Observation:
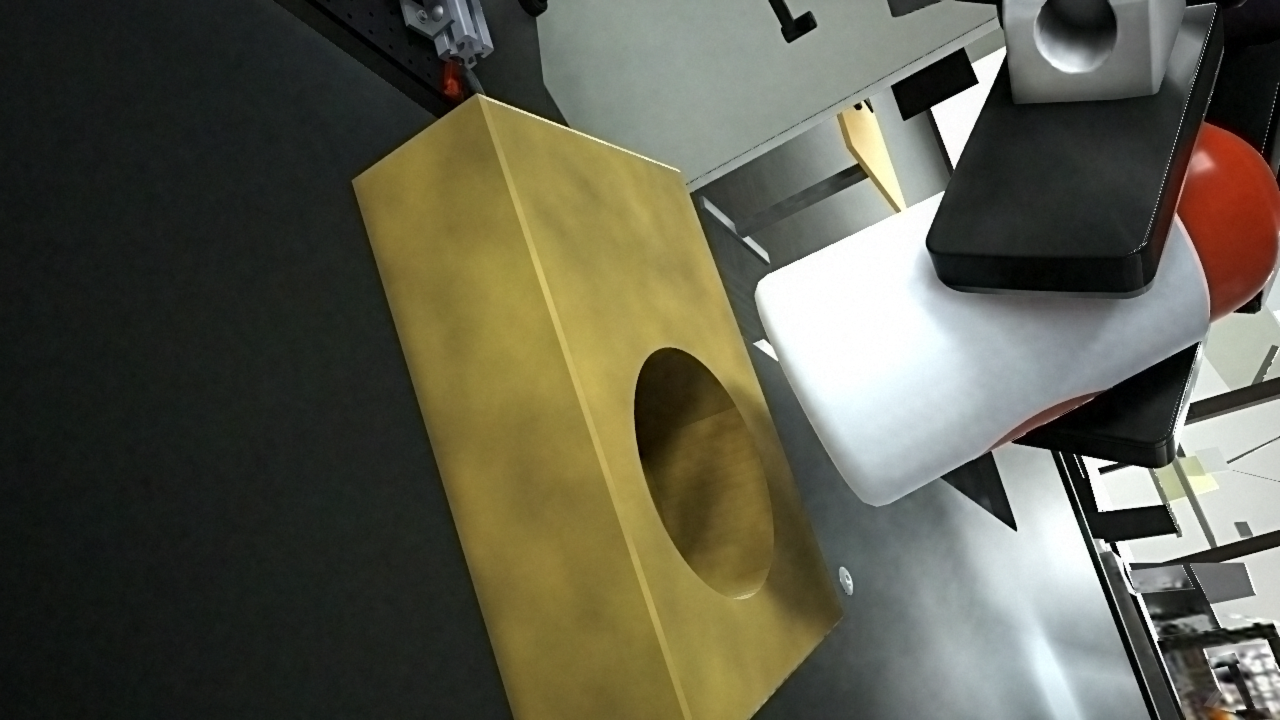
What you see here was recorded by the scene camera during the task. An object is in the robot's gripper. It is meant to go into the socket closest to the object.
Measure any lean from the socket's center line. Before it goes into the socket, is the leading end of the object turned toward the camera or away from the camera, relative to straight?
toward
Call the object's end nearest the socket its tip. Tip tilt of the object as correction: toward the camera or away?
As correction, the tip should be tilted 13.2° away from the camera.
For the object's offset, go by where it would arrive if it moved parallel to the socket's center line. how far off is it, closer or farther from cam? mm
farther, 5.2 mm
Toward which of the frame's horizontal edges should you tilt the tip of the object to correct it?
Toward the top edge
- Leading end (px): [807, 396]
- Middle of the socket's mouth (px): [710, 467]
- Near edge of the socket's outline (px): [649, 492]
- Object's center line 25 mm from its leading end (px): [978, 311]
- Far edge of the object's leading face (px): [818, 398]
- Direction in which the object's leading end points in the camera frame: [-0.86, 0.46, 0.24]
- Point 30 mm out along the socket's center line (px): [914, 396]
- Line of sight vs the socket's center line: 64.1 degrees
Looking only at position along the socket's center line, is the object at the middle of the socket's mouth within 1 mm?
No
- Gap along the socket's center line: 15.4 mm
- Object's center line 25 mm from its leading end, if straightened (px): [988, 329]
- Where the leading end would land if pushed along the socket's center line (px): [713, 431]
